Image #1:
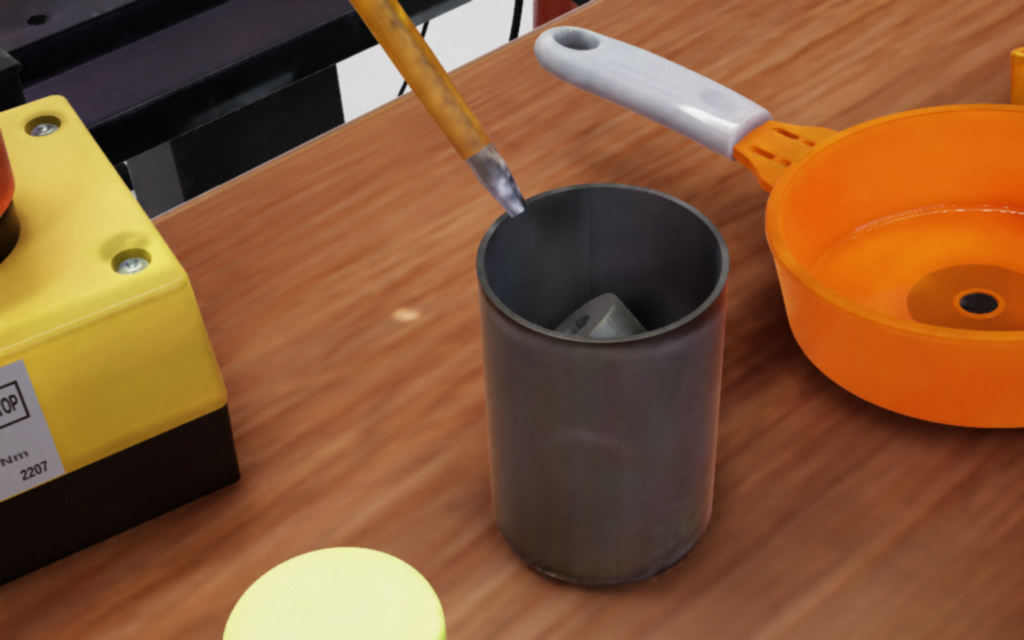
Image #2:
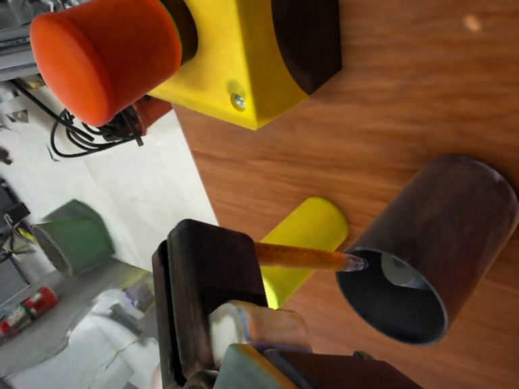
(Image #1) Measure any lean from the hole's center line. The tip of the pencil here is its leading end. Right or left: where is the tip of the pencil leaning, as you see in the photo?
left

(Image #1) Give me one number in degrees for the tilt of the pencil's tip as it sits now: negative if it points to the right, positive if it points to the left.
+7°

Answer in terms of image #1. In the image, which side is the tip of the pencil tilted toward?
Left

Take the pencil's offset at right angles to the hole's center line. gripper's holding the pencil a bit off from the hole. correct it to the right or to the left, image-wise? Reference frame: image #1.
to the left

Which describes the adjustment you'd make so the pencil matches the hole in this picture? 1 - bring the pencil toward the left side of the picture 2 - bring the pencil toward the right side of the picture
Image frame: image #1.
1

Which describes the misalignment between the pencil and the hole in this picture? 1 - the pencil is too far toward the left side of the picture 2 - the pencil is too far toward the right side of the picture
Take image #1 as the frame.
2
